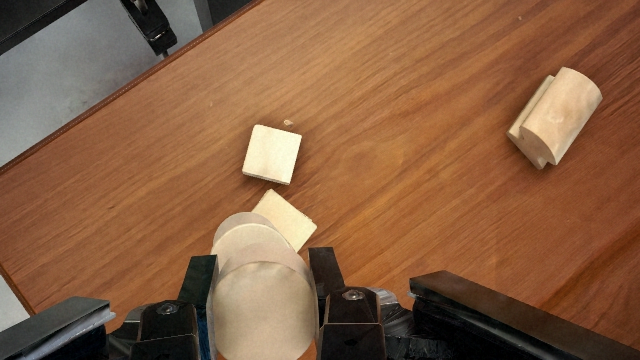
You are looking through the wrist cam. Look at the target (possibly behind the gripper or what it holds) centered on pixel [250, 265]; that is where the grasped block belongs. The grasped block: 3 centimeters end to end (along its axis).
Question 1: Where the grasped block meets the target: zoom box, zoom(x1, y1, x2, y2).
zoom(180, 170, 370, 360)
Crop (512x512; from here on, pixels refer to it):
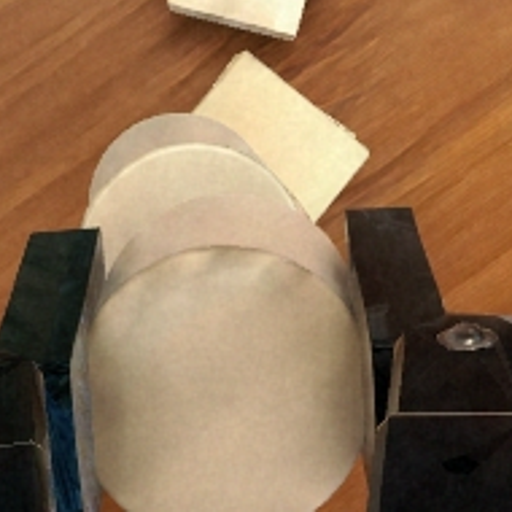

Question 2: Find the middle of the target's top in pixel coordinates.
(190, 256)

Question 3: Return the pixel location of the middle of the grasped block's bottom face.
(229, 319)

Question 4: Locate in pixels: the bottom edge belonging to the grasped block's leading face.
(228, 446)

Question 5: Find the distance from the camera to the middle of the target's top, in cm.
21.8 cm

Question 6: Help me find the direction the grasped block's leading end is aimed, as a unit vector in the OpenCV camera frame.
[-0.08, -0.07, 0.99]

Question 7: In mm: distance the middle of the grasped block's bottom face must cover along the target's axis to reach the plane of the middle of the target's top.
Can't tell exactly when looking along the axis: roughly 17 to 40 mm. A side view would settle it.

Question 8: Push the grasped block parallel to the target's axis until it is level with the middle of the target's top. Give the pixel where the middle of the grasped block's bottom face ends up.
(228, 306)

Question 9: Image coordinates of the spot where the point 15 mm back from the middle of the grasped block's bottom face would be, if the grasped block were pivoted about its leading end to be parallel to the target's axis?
(230, 330)

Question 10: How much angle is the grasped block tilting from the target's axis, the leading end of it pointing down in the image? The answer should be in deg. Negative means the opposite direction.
-9

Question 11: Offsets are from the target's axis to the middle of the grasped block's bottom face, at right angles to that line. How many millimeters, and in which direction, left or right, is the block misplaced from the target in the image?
4.7 mm, right

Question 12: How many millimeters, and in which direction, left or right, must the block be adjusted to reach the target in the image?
4.7 mm, left

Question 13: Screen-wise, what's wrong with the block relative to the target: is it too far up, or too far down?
It's too far down on the screen.

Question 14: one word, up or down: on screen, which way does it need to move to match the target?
up

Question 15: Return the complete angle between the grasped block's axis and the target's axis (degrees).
9

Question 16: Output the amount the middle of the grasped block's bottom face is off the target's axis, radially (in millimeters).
7.8
